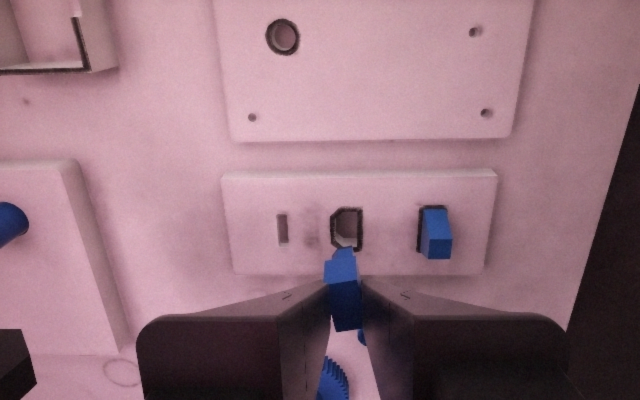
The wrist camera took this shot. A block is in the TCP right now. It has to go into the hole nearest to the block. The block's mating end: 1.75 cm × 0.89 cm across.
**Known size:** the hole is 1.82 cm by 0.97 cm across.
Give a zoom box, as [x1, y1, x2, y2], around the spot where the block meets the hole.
[250, 180, 410, 340]
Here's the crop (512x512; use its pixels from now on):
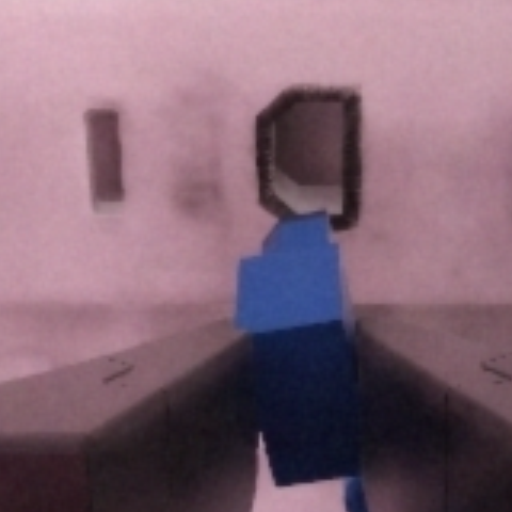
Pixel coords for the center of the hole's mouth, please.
(309, 160)
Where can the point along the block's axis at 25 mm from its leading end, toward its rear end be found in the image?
(307, 405)
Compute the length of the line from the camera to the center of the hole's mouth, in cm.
18.2 cm
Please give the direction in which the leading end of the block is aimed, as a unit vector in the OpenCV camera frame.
[0.05, -0.41, 0.91]
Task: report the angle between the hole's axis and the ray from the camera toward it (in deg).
29.7°
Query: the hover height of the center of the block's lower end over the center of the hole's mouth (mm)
22.1 mm
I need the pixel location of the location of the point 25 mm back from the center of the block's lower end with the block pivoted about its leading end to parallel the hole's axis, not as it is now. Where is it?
(307, 408)
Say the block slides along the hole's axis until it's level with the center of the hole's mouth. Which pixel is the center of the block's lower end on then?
(304, 183)
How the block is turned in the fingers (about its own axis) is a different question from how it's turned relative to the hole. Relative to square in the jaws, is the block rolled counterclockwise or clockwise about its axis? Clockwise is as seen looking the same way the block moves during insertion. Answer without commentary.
counterclockwise
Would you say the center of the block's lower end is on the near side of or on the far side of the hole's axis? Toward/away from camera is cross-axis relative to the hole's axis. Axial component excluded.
far side
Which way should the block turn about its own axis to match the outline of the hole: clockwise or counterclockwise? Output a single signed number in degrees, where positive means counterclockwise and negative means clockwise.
-10.5
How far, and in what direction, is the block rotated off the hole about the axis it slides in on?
10.5 degrees counterclockwise
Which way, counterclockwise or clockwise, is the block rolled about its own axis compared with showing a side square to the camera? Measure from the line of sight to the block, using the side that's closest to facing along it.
counterclockwise
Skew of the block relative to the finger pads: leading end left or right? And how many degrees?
right, 0.1°
